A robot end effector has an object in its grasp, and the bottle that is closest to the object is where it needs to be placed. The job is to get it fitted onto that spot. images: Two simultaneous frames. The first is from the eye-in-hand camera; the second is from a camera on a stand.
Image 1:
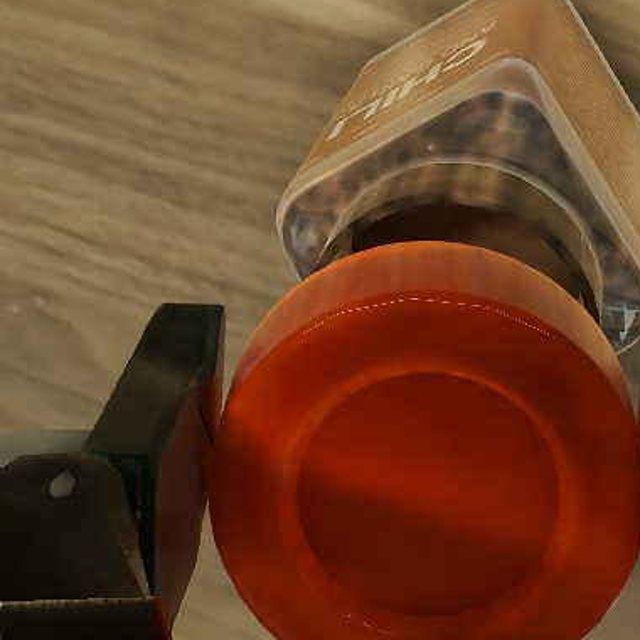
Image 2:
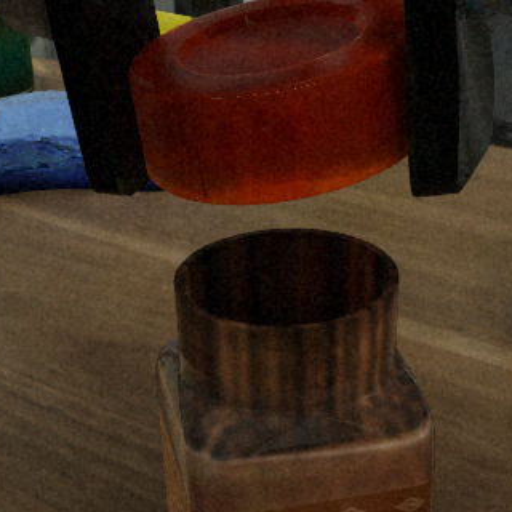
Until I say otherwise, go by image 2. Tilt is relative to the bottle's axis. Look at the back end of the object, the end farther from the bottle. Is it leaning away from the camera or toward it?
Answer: Toward it
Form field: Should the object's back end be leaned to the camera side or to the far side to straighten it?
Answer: The back end should be leaned 2.8° to the far side.
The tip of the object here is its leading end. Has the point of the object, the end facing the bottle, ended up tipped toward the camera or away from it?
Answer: Away from it
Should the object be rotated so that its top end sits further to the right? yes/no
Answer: yes
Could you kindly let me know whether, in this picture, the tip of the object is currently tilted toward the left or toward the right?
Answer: The tip is tilted toward the right.
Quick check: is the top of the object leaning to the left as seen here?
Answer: Yes.
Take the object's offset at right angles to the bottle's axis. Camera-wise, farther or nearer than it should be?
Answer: Farther
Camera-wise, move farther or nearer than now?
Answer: Nearer
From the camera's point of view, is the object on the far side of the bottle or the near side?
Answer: The far side
